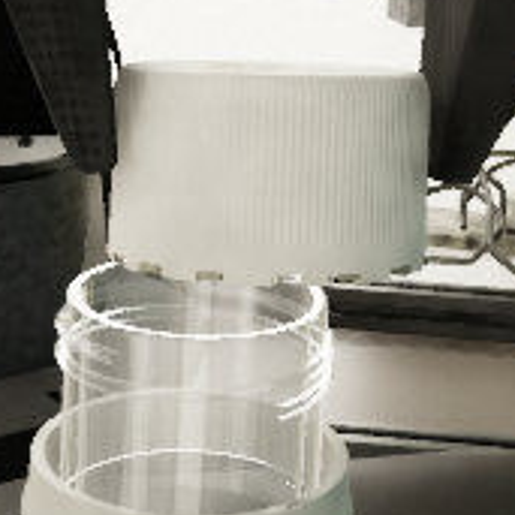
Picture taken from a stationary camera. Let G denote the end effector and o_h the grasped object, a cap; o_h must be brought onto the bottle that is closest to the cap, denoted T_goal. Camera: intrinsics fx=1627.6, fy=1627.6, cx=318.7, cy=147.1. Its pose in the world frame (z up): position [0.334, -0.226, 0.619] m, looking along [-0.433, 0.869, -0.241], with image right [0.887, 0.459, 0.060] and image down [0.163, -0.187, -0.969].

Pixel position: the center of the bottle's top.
(198,293)
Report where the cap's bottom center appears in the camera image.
(267,258)
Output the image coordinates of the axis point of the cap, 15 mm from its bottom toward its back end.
(272,102)
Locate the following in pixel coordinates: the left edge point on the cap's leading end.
(106,254)
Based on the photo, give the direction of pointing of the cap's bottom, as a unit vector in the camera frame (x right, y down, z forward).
[-0.03, 1.00, 0.09]
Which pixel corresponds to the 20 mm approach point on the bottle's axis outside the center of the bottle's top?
(207,84)
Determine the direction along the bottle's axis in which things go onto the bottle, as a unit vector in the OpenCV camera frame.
[-0.06, 0.97, 0.24]
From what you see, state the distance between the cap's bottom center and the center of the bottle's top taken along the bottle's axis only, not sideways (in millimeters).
3 mm
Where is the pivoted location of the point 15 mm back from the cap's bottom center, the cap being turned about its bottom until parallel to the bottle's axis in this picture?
(276,105)
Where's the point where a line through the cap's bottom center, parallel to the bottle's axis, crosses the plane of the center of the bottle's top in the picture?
(266,284)
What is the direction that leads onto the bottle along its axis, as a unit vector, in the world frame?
[0.00, 0.00, -1.00]
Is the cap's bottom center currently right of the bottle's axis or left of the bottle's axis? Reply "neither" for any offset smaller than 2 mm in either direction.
Right
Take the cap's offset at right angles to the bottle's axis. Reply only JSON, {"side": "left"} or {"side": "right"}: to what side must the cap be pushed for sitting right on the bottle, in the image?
{"side": "left"}
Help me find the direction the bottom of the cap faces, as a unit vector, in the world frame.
[0.10, -0.12, -0.99]
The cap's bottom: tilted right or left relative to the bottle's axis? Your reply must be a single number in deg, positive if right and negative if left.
1
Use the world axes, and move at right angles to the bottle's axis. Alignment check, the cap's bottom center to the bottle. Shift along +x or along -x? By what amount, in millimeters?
-x, 4 mm
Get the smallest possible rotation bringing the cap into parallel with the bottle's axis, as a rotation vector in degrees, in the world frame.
[7, 6, 0]
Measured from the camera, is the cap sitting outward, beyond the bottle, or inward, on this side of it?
Outward
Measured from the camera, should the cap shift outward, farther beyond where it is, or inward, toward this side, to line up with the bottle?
Inward
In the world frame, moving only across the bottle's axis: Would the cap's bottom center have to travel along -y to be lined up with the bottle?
Yes
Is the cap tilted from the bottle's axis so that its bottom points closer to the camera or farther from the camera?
Closer
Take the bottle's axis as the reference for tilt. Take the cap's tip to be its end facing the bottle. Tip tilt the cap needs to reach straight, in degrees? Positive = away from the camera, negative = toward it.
+9°
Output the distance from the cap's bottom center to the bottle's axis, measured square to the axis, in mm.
7 mm
